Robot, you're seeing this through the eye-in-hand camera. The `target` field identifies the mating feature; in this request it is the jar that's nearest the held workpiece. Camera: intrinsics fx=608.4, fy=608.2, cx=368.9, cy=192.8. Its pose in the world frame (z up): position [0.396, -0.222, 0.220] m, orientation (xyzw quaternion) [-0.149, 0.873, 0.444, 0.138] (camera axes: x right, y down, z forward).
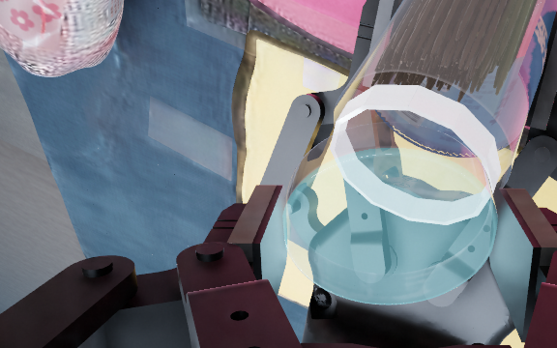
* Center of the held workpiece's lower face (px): [388, 206]
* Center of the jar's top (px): [408, 170]
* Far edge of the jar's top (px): [387, 213]
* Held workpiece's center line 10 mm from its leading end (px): [389, 232]
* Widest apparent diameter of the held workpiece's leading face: 206 px
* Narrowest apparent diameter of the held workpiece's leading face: 153 px
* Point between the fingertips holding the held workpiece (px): [389, 227]
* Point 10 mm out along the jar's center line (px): [395, 196]
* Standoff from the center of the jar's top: 14.0 mm
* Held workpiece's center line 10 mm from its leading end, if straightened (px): [375, 234]
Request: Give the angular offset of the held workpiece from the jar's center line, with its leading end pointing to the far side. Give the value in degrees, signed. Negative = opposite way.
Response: 17
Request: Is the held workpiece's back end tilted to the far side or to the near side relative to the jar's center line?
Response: Near side
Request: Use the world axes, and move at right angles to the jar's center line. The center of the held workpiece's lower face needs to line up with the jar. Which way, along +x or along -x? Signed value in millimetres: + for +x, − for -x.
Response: -0.6
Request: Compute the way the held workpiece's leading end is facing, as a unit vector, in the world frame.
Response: [0.32, 0.25, -0.91]
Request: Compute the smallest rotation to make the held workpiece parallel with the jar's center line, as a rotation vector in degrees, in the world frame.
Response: [-15, 19, 0]
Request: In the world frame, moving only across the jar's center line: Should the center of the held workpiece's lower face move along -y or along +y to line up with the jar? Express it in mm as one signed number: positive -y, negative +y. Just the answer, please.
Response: -0.3
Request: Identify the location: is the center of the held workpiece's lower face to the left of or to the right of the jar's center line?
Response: Left
